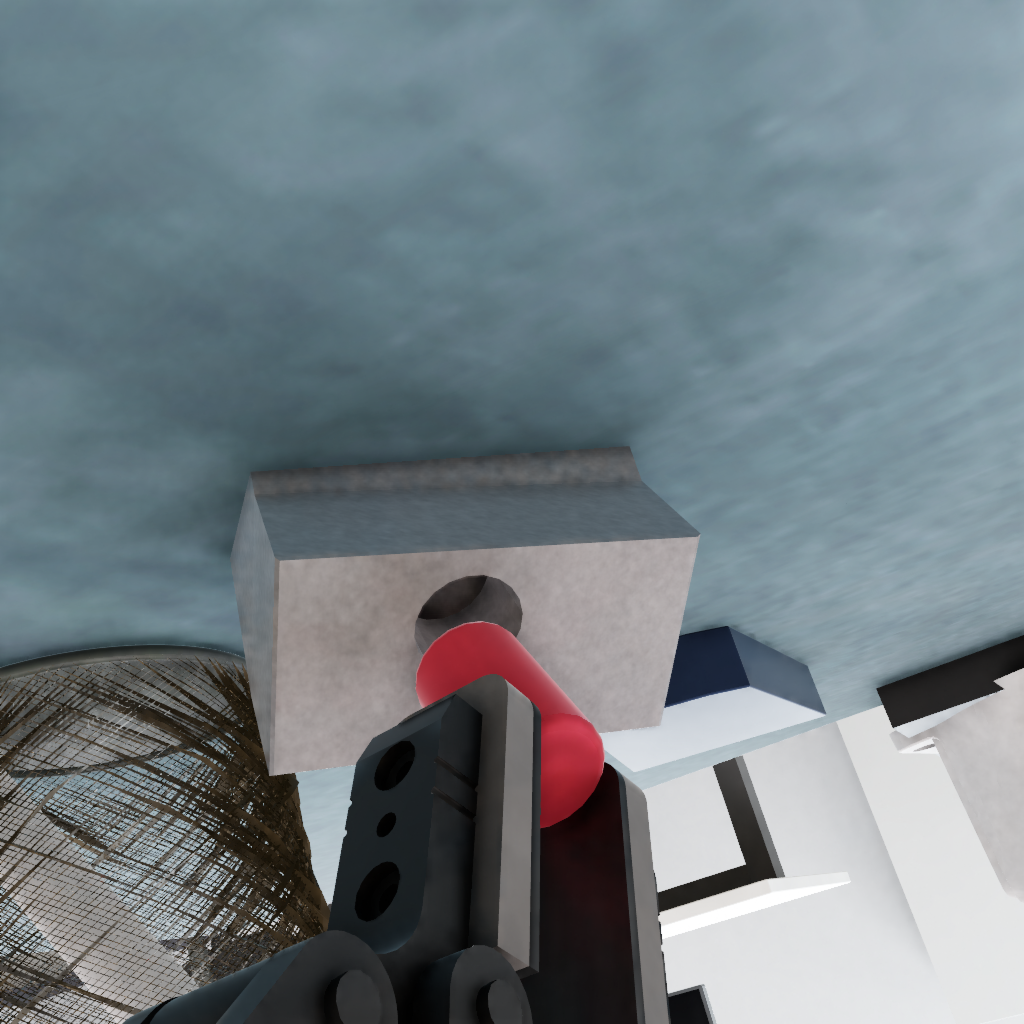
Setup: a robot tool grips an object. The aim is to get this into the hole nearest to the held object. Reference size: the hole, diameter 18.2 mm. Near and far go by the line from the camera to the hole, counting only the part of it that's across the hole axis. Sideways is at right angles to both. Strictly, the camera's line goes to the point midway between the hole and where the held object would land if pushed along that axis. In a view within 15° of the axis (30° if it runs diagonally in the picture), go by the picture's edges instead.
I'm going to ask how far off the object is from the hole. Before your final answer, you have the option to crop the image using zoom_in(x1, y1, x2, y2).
zoom_in(290, 490, 620, 820)
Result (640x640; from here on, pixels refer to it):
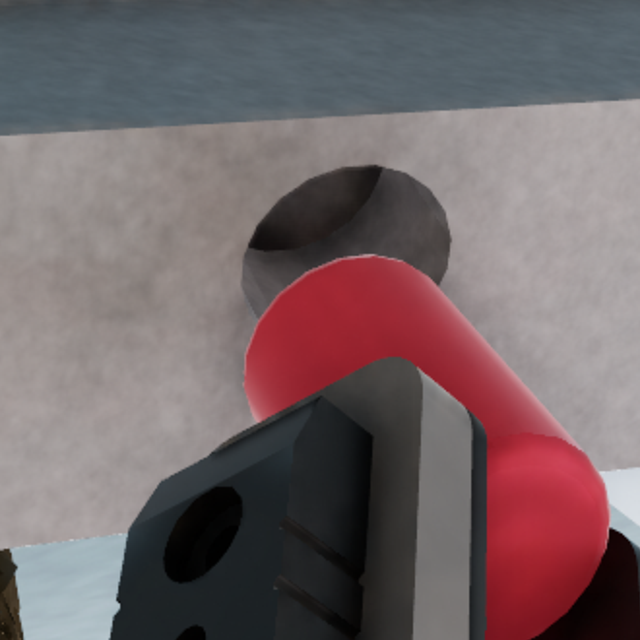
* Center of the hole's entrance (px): (347, 262)
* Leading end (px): (343, 347)
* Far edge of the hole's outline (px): (390, 337)
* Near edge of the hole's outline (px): (302, 182)
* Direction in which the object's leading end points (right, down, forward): [-0.41, -0.36, 0.84]
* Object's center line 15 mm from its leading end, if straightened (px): (404, 460)
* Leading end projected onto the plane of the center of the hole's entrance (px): (310, 288)
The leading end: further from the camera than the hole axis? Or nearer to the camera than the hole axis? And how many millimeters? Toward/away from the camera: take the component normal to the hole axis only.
0.4 mm further
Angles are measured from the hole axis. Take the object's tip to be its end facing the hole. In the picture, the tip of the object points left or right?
left
